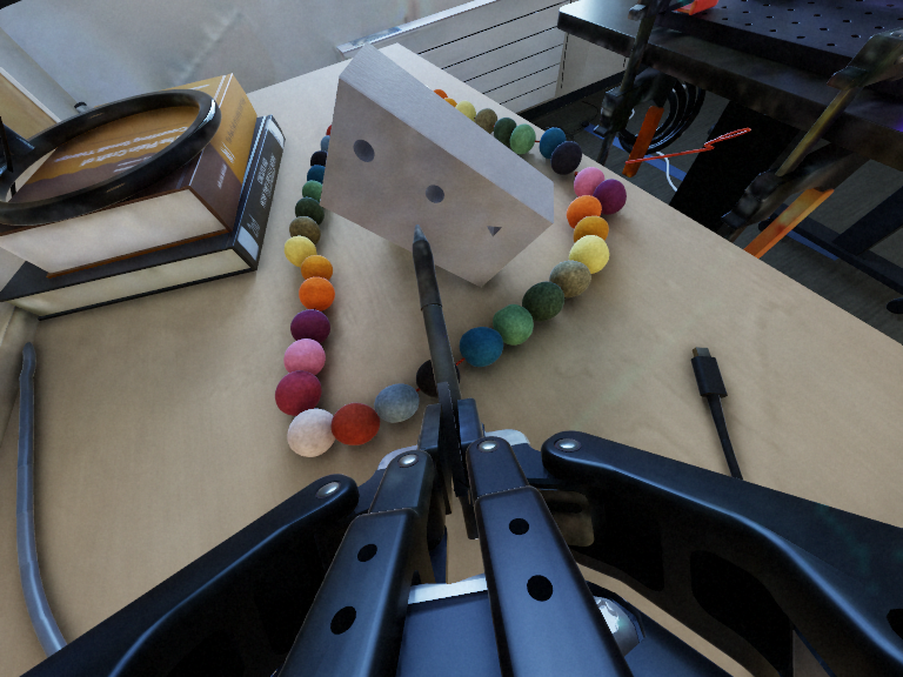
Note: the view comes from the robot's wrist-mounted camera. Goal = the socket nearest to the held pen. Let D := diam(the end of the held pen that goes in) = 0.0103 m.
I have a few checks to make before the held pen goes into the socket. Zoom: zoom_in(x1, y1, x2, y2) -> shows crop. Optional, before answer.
zoom_in(340, 170, 480, 310)
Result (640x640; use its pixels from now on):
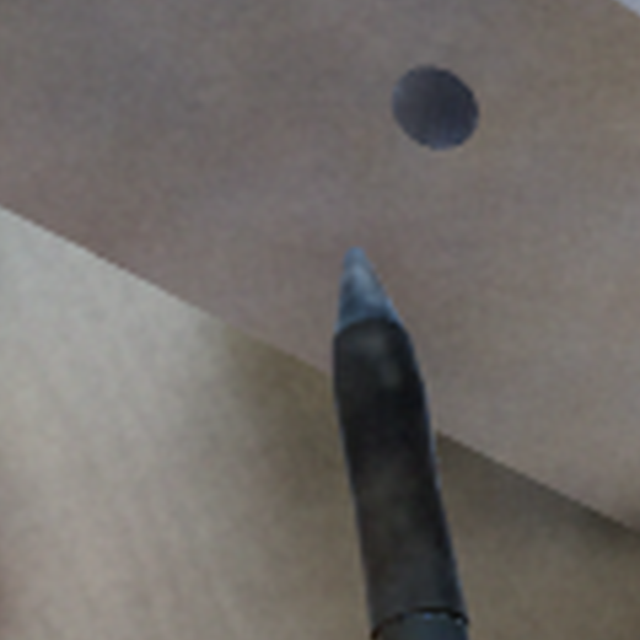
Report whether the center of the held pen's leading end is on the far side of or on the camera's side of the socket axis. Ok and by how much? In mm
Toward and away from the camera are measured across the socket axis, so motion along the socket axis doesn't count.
1.5 mm to the far side
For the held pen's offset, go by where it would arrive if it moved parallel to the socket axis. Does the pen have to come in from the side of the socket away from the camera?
Yes
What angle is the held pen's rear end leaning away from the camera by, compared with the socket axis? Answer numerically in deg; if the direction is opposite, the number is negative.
2
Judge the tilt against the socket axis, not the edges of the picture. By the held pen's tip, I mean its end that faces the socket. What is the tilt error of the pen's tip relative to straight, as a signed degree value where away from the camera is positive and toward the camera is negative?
-2°
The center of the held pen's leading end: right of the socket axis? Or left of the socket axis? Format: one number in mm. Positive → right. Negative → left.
-4.1
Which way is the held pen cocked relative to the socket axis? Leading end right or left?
Left
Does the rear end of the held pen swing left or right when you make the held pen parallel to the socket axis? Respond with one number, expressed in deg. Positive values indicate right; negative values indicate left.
-22
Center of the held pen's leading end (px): (354, 253)
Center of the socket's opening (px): (434, 109)
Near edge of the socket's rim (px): (447, 70)
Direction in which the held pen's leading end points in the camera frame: [-0.19, -0.92, 0.34]
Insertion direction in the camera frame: [0.16, -0.86, 0.48]
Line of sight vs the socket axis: 36°
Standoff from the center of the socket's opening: 27.6 mm
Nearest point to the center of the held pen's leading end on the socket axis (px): (390, 257)
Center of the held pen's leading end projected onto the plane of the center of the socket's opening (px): (400, 106)
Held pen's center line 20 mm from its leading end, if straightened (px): (314, 377)
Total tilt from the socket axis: 22°
